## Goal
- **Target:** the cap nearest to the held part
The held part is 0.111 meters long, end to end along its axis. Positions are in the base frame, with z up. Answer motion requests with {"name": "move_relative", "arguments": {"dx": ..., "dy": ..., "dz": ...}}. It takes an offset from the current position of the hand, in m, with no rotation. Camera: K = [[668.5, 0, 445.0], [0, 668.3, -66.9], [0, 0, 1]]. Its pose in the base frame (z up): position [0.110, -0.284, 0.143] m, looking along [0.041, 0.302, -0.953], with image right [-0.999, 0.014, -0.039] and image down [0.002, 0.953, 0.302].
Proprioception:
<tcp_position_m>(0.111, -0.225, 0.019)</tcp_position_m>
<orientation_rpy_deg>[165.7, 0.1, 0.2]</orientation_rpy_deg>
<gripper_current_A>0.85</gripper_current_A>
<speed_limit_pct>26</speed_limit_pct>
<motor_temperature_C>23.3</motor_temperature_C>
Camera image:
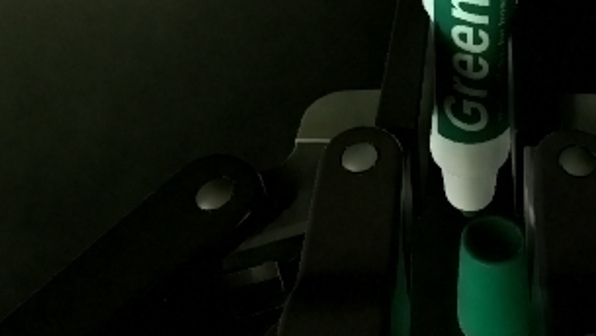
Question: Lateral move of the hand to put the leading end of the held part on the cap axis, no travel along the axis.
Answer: {"name": "move_relative", "arguments": {"dx": -0.006, "dy": 0.000, "dz": 0.000}}
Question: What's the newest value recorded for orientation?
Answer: [165.7, 0.1, 0.2]
